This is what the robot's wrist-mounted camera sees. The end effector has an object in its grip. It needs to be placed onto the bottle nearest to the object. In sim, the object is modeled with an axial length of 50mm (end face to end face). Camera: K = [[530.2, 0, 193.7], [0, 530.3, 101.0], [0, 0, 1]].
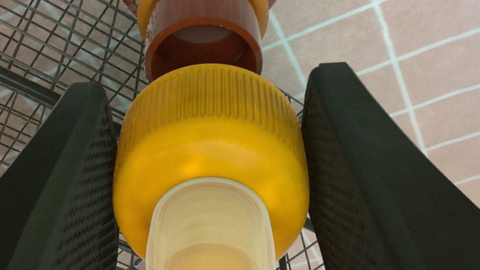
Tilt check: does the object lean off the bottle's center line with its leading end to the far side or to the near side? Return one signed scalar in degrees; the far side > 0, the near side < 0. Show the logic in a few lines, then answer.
Leading end at (210, 145)
20 mm back along its center line: (211, 217)
If it were straight, that would be at (214, 240)
The difference has a component of 19.6 px to the near side
At about 4.0 px/mm, that's 19.6 / 4.0 = 4.9 mm
Its tail end leans asin(4.9 / 20) = 14° that way, so its leading end points to the far side
=> 14
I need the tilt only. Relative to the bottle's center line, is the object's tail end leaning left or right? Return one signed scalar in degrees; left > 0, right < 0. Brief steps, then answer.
Leading end at (210, 145)
20 mm back along its center line: (211, 217)
If it were straight, that would be at (214, 240)
The difference has a component of 1.9 px left
At about 6.71 px/mm, that's 1.9 / 6.71 = 0.3 mm
Its tail end leans asin(0.3 / 20) = 1° that way, so its leading end points right
=> 1
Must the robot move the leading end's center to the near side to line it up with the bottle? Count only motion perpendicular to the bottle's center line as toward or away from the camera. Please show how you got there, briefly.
Leading end at (210, 145), bottle at (203, 68)
Gap along the axis ≈ 19.2 mm
Pushed straight on, it lands at (207, 79)
Its miss has a component of 10.7 px to the far side
Scale that way ≈ 3.83 px/mm
Offset = 10.7 / 3.83 = 2.8 mm
=> yes
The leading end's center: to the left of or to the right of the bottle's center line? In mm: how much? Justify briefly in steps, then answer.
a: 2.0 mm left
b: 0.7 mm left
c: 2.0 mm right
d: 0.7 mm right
Leading end at (210, 145), bottle at (203, 68)
Gap along the axis ≈ 19.2 mm
Pushed straight on, it lands at (207, 79)
Its miss has a component of 3.6 px right
Scale that way ≈ 4.86 px/mm
Offset = 3.6 / 4.86 = 0.7 mm
=> d
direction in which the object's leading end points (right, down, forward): [0.02, -0.45, 0.89]
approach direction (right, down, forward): [-0.01, -0.66, 0.75]
